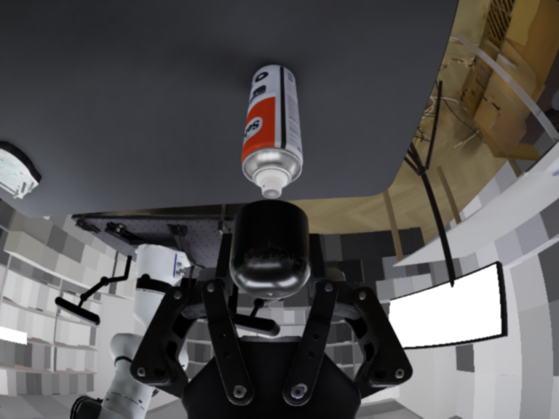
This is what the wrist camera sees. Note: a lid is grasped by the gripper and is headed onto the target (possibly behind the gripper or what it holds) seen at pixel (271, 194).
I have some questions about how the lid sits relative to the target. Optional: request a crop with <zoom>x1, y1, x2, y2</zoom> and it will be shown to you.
<zoom>160, 180, 340, 360</zoom>
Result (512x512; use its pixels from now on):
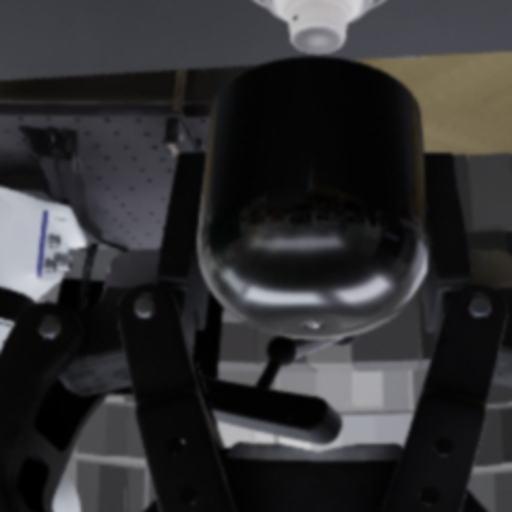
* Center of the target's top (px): (317, 41)
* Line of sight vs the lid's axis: 55°
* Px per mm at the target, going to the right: 3.6
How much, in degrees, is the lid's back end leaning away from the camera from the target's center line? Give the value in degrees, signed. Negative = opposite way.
-9
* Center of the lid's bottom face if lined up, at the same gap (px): (316, 130)
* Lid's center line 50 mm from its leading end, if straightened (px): (313, 323)
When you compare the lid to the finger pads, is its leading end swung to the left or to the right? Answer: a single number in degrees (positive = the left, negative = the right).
0
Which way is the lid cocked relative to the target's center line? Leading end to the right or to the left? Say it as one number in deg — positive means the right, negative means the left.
0
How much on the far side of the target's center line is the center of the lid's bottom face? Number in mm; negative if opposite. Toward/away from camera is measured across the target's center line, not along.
-4
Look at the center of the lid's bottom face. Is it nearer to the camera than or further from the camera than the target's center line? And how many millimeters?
Nearer, 4 mm
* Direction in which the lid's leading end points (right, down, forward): [-0.01, -0.78, 0.62]
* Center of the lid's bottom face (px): (315, 124)
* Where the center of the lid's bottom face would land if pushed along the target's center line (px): (316, 34)
